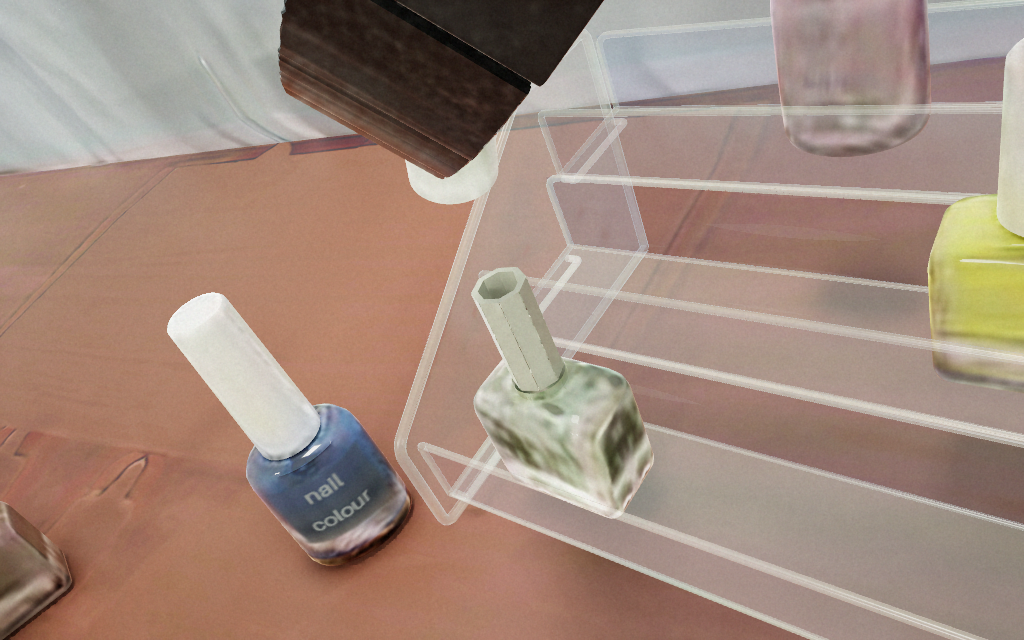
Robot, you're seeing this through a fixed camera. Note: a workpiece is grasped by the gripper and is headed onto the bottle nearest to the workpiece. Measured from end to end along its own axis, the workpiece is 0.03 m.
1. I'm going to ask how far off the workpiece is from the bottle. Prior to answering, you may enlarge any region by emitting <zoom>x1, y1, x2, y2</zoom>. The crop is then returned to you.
<zoom>350, 60, 620, 330</zoom>
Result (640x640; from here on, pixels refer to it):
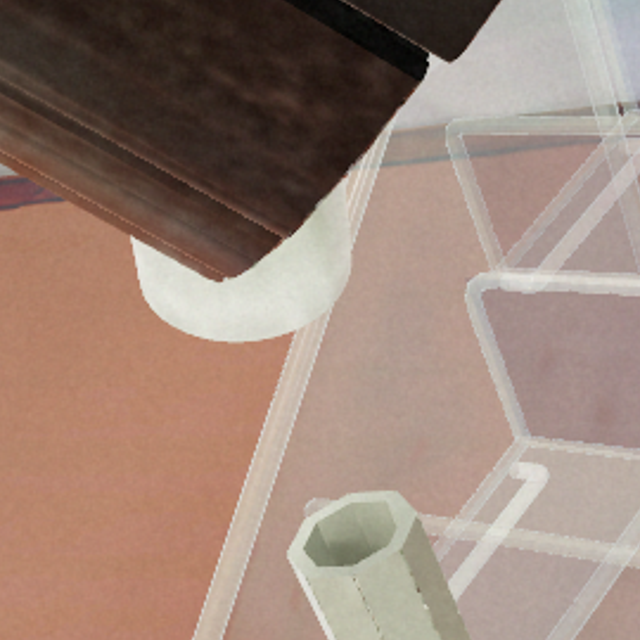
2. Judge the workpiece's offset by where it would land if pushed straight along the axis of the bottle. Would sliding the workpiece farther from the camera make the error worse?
No
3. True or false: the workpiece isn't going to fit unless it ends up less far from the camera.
False
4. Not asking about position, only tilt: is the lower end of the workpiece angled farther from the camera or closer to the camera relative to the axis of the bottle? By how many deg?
18° farther
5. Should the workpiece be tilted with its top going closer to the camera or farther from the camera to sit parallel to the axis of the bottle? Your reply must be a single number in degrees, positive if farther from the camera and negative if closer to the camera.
18
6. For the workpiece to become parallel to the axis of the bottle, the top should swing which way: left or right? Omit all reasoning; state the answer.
Left
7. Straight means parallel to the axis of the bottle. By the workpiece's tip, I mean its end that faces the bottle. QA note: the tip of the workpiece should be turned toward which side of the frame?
Right
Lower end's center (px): [245, 265]
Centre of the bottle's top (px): [351, 533]
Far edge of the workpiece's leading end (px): [221, 197]
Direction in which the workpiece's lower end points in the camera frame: [0.04, 0.59, 0.80]
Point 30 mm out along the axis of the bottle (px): [220, 247]
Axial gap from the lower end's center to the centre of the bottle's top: 31 mm
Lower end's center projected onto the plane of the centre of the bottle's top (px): [379, 563]
